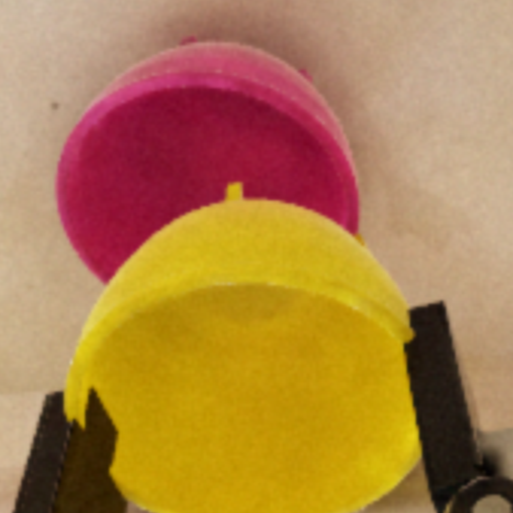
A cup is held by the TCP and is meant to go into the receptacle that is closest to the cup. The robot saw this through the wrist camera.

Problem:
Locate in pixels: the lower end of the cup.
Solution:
(254, 280)
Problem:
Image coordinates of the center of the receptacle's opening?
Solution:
(205, 212)
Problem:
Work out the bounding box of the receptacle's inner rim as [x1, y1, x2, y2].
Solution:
[67, 86, 347, 319]
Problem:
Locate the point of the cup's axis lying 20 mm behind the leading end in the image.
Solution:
(252, 354)
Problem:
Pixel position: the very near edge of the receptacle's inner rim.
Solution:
(227, 89)
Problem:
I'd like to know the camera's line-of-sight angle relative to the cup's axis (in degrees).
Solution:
39
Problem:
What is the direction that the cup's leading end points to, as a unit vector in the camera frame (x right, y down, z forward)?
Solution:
[0.00, -0.56, 0.83]
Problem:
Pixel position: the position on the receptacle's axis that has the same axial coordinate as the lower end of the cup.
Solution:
(197, 243)
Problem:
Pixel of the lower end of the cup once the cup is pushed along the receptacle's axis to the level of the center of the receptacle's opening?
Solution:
(259, 247)
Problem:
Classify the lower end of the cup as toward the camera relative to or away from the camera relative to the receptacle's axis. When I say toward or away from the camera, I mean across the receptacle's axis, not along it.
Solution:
Away
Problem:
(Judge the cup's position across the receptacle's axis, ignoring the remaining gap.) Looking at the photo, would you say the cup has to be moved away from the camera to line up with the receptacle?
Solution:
No
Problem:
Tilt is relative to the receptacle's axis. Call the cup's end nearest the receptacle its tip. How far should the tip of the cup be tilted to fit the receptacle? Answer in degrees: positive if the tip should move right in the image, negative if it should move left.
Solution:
+5°
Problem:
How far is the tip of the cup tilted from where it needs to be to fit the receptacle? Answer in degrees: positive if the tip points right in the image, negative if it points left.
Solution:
-5°
